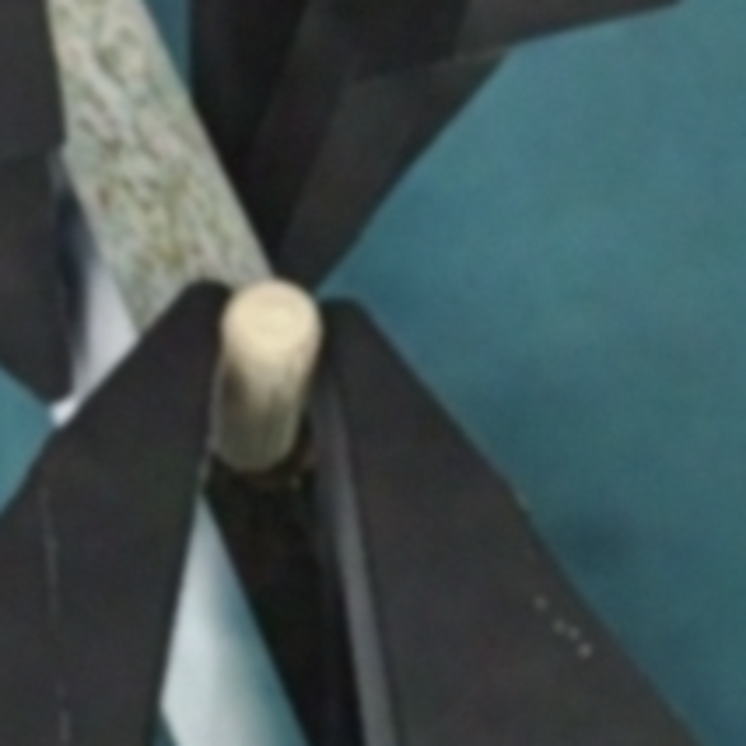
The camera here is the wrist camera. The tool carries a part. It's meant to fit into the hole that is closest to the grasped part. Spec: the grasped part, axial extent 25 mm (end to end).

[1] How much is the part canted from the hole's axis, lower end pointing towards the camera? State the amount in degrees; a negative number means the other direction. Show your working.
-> If it were straight, the part would be seen about 33° from end-on
It's seen about 26° from end-on
Its top leans 33 - 26 = 7° nearer to the camera, so its lower end points further from the camera
=> -7
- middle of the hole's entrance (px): [272, 452]
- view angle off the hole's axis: 32°
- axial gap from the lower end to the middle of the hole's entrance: 1.5 mm
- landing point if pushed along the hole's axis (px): [247, 448]
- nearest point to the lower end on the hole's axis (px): [273, 444]
